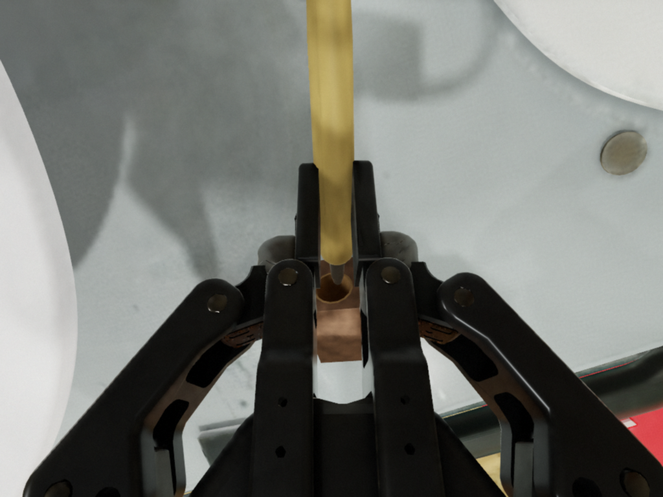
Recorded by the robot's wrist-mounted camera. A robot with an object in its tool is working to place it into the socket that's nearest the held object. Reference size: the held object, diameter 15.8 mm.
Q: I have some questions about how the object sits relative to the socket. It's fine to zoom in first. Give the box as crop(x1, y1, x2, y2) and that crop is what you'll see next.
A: crop(270, 180, 450, 360)
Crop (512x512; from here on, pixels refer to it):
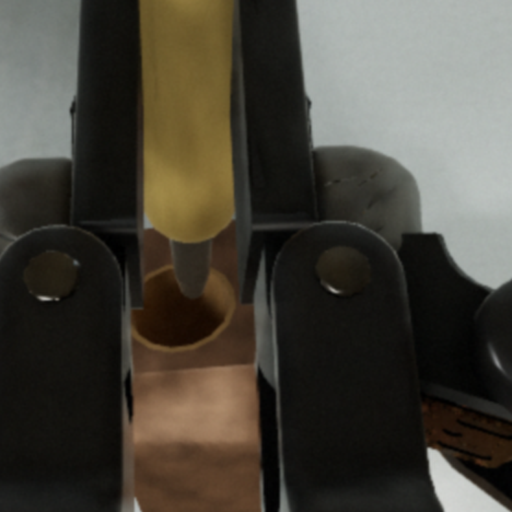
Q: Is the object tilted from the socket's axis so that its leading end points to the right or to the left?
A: left
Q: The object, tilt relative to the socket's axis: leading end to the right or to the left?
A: left
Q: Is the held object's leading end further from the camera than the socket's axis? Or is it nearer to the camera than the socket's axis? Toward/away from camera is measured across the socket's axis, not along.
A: nearer
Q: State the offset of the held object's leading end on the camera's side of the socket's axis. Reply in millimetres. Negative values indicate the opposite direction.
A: 2.3
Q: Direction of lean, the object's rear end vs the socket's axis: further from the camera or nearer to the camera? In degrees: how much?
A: nearer, 1.9°
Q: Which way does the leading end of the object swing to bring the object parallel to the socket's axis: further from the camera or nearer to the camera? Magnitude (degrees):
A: nearer, 1.9°
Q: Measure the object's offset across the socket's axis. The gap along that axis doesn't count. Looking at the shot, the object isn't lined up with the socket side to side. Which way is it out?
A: Right
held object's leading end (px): (192, 290)
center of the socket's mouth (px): (179, 305)
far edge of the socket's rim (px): (170, 268)
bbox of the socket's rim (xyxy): [130, 266, 229, 347]
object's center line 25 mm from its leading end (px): (189, 181)
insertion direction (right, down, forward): [0.17, 0.70, 0.69]
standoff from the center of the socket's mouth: 5.5 mm
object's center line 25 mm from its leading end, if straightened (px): (165, 182)
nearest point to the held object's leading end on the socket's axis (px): (173, 284)
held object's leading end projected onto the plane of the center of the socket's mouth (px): (198, 311)
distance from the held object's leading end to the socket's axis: 3.6 mm
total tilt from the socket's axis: 7.9°
